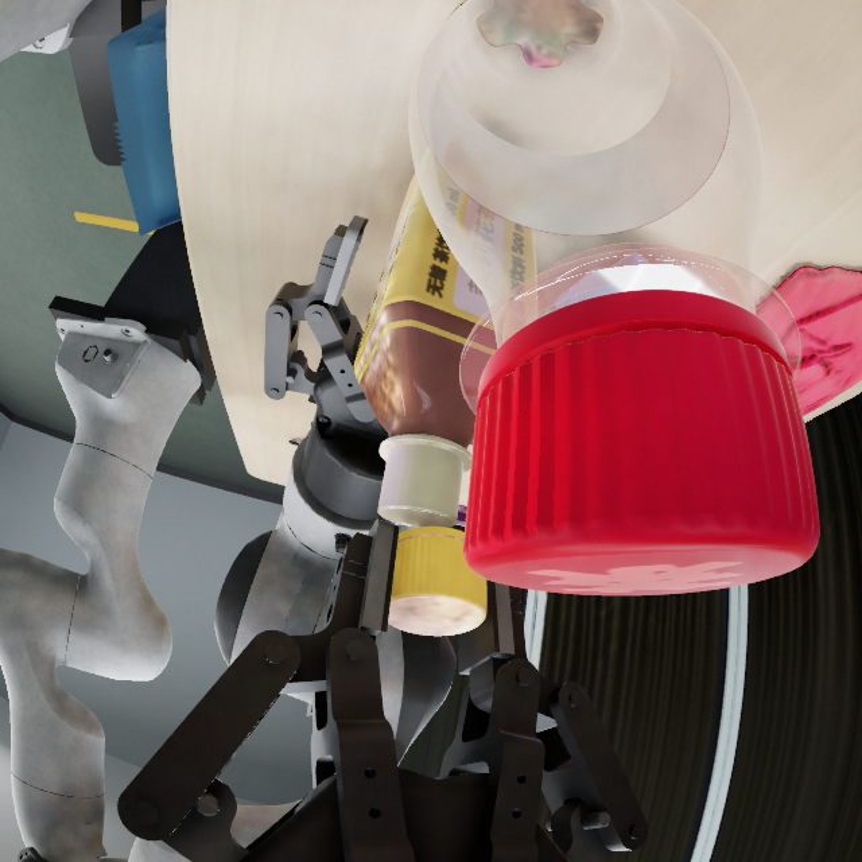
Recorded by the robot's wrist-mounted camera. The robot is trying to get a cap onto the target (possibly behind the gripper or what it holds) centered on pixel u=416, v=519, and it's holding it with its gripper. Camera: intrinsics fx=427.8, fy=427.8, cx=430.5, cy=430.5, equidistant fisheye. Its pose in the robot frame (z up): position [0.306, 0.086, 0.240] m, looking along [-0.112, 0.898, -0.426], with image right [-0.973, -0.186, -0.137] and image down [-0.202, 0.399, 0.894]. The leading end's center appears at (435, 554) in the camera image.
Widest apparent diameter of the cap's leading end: 101 px
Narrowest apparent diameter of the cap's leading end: 53 px
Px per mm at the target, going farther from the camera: 0.7
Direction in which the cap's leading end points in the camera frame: [0.05, -0.66, 0.75]
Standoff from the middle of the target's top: 10.0 mm
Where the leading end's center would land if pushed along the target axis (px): (439, 524)
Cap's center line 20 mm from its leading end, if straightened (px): (426, 616)
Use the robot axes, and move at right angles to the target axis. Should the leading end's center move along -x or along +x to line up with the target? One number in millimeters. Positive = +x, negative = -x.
7.9
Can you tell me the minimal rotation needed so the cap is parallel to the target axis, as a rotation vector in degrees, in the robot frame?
[-23, 0, 0]
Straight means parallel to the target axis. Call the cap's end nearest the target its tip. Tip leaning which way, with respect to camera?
Away from the camera.
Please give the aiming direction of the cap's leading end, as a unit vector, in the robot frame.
[0.00, 0.40, -0.92]
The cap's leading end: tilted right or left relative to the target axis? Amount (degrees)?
Left, 3°
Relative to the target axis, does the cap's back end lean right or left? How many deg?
Right, 3°
